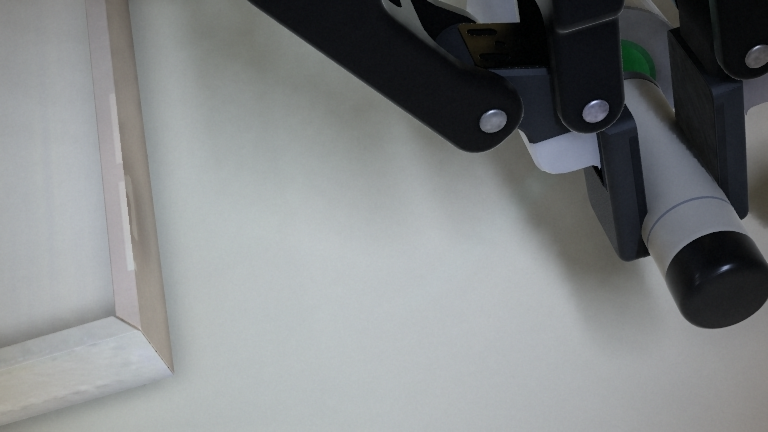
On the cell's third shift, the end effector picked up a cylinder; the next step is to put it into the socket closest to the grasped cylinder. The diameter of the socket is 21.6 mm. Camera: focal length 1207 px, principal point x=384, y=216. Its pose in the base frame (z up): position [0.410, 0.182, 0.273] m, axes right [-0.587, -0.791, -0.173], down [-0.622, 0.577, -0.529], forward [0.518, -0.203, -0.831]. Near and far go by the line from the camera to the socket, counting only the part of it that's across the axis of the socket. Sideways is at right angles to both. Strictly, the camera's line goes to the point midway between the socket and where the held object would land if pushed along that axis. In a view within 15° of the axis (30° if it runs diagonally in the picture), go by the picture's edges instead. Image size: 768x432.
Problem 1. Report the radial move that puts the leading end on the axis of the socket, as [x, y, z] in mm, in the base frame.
[0.9, 1.2, 1.2]
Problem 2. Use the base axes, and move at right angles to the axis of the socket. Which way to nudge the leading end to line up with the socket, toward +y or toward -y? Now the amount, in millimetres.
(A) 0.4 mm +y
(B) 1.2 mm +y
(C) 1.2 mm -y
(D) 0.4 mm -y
B
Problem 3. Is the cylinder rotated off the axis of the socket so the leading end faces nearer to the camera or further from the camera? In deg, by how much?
nearer, 4°
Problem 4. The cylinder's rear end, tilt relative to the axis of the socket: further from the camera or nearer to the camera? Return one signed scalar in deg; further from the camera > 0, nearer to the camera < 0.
4
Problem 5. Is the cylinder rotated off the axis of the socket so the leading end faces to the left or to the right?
right
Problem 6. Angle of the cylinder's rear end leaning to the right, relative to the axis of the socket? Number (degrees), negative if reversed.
-3
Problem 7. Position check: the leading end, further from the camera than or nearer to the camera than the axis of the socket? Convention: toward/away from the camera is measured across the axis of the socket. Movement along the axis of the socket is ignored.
further
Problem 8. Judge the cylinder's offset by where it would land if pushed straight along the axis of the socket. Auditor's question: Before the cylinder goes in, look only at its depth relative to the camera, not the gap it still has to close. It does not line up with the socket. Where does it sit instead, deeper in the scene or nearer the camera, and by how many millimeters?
Deeper in the scene, 1.7 mm
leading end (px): x=619, y=104
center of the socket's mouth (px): x=603, y=87
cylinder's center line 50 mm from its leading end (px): x=708, y=261
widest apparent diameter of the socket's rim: 99 px
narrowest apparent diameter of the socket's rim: 76 px
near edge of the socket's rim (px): x=581, y=55
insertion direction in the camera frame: [-0.21, -0.59, 0.78]
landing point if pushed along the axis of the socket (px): x=610, y=90
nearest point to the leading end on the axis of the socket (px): x=613, y=101
